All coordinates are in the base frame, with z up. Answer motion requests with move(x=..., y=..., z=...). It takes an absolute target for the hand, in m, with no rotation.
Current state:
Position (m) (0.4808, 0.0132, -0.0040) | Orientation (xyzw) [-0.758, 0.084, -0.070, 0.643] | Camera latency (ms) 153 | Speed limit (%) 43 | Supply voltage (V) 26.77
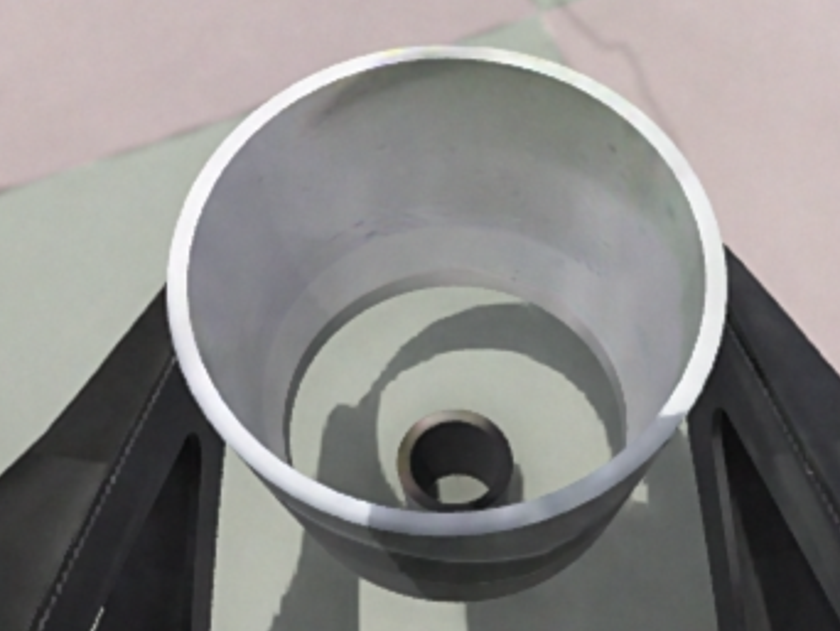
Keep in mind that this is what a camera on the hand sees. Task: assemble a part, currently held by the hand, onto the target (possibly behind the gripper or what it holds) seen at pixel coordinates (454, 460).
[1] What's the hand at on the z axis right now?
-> -0.0040 m
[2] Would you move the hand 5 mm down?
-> move(x=0.4808, y=0.0132, z=-0.0090)
